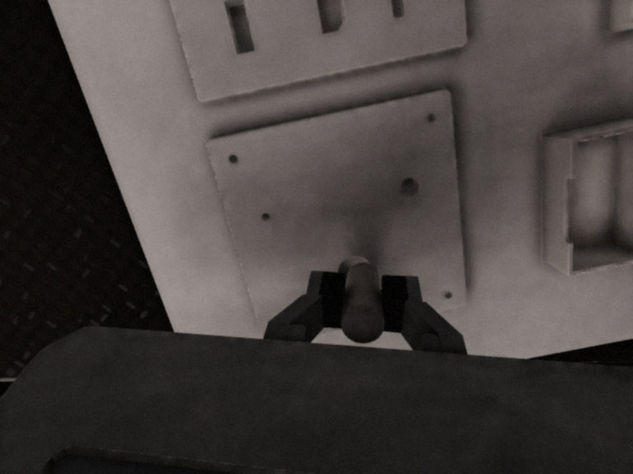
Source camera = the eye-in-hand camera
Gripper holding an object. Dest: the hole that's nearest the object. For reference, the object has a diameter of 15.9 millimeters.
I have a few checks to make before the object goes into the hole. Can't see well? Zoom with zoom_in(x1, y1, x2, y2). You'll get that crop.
zoom_in(330, 220, 450, 340)
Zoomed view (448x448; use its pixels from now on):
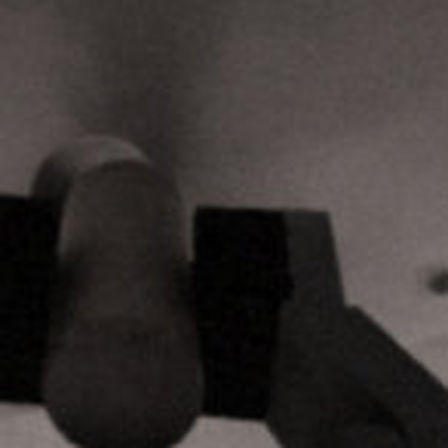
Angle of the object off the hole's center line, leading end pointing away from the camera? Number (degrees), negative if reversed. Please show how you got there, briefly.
If it were straight, the object would be seen about 27° from end-on
It's seen about 20° from end-on
Its back end leans 27 - 20 = 7° toward the camera, so its leading end points away from the camera
Final answer: 7
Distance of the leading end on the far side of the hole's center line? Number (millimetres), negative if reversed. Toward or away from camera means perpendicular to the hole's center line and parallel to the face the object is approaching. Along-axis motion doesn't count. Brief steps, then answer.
Leading end at (124, 215), hole at (94, 195)
Gap along the axis ≈ 5.5 mm
Pushed straight in, it lands at (118, 198)
Its miss has a component of 10.3 px away from the camera
Scale that way ≈ 6.68 px/mm
Offset = 10.3 / 6.68 = 1.5 mm
Final answer: 1.5
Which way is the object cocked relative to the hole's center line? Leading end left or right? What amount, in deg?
Right, 7 deg
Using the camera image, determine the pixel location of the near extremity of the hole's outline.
(75, 139)
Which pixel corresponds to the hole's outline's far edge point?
(113, 249)
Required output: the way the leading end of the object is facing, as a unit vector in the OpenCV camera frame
[0.12, -0.25, 0.96]
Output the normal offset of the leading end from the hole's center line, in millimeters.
3.3 mm
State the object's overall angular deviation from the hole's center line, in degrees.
10 deg
